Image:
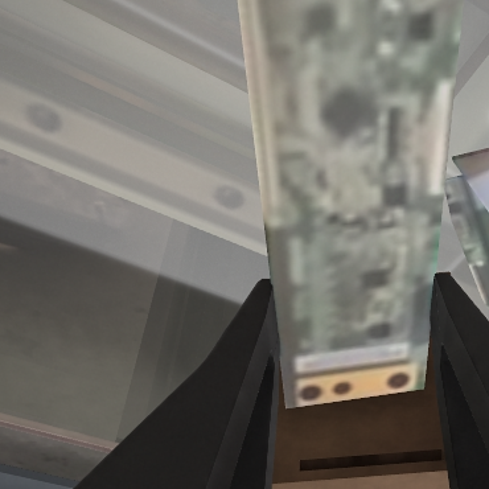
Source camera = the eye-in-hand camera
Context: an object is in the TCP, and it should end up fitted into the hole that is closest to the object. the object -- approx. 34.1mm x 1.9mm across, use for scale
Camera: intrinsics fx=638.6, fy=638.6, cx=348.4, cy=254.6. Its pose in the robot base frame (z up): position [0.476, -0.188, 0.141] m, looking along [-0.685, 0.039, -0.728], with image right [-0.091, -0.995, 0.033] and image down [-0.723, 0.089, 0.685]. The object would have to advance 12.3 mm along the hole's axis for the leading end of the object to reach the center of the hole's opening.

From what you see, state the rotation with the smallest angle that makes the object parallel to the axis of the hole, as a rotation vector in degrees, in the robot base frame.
[0, -4, 5]

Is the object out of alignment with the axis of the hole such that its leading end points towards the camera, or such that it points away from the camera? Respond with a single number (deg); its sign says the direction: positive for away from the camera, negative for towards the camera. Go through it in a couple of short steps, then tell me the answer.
If it were straight, the object would be seen about 34° from end-on
It's seen about 38° from end-on
Its tail end leans 38 - 34 = 4° away from the camera, so its leading end points towards the camera
=> -4

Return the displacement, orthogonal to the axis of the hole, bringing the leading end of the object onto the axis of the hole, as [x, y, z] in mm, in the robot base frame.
[0.0, -2.4, 10.5]

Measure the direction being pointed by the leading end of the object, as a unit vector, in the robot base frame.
[-0.99, 0.08, 0.06]

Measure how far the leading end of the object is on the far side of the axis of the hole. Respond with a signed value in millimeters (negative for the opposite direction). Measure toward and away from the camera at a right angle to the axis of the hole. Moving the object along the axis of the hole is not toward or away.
10.7

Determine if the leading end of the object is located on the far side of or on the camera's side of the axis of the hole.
far side

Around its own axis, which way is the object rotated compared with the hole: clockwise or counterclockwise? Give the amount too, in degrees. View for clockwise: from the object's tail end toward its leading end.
8° counterclockwise

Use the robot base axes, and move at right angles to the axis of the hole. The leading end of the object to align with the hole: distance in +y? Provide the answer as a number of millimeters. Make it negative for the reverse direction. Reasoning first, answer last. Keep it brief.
Move right ≈ 1.6 mm, along [0.00, -1.00, -0.07]
Move away from the camera ≈ -10.7 mm, along [0.00, 0.07, -1.00]
y: 1.6 × -1.0 + -10.7 × 0.07 = -2.3 mm
=> -2.3

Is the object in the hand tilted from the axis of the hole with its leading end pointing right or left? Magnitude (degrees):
5° left

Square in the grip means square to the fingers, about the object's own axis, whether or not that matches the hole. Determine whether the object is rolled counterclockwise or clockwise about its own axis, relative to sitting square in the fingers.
counterclockwise

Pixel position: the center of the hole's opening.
(370, 460)

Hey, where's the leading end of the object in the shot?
(355, 395)

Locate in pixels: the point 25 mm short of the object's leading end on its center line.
(354, 323)

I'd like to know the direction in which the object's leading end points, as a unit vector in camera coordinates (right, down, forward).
[0.01, 0.77, 0.64]

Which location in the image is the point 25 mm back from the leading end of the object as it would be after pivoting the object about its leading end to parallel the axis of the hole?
(345, 329)

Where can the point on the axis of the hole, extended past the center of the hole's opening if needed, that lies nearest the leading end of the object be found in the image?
(367, 433)

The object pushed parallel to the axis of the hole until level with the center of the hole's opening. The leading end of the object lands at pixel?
(359, 423)
